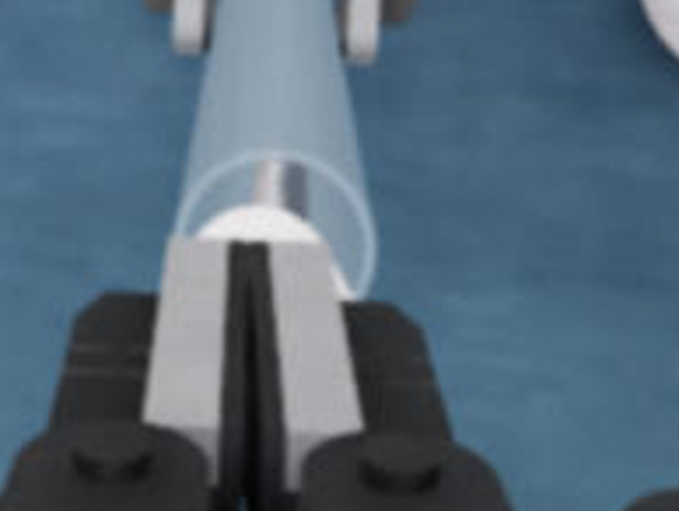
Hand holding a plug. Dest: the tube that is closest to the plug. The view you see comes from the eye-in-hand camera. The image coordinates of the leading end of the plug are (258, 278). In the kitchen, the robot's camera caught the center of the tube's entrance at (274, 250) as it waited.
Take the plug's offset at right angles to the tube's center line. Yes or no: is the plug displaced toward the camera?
No
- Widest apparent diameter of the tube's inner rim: 180 px
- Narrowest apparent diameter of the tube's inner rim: 175 px
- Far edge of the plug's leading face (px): (258, 352)
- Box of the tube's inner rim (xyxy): [185, 161, 362, 339]
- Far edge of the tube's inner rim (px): (274, 339)
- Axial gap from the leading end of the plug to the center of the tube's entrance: 4.1 mm
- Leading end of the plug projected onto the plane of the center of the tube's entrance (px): (258, 265)
